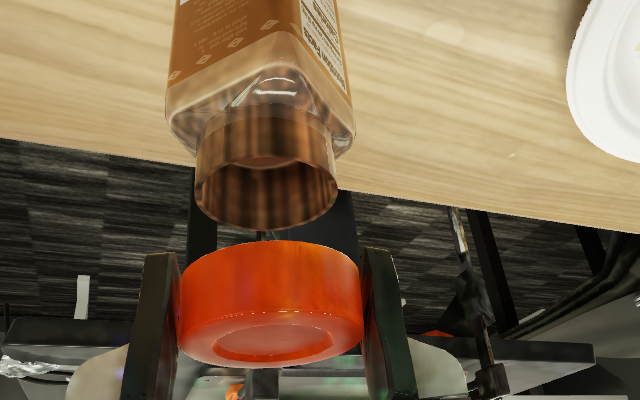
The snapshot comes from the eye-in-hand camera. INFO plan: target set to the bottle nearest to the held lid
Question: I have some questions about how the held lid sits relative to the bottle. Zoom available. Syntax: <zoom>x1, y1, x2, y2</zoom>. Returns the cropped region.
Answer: <zoom>110, 100, 390, 380</zoom>
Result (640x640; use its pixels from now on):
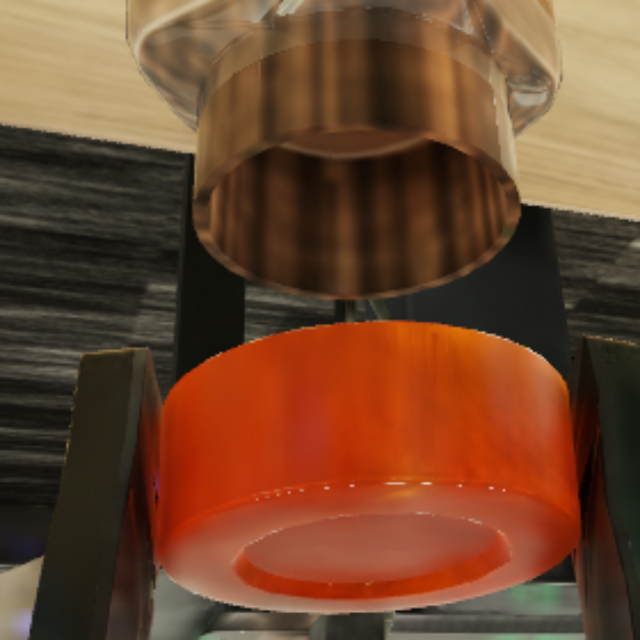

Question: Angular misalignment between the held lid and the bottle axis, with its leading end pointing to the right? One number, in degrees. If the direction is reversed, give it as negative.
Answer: 0

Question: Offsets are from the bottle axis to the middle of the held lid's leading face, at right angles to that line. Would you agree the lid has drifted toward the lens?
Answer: No
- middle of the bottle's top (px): (359, 221)

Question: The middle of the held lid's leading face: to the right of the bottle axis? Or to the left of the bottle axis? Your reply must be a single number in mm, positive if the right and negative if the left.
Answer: 0
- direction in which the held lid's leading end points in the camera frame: [-0.08, -0.84, 0.53]
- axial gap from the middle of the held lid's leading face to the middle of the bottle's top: 20 mm
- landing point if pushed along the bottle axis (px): (363, 255)
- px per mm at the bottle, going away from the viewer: 4.7
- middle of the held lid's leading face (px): (368, 414)
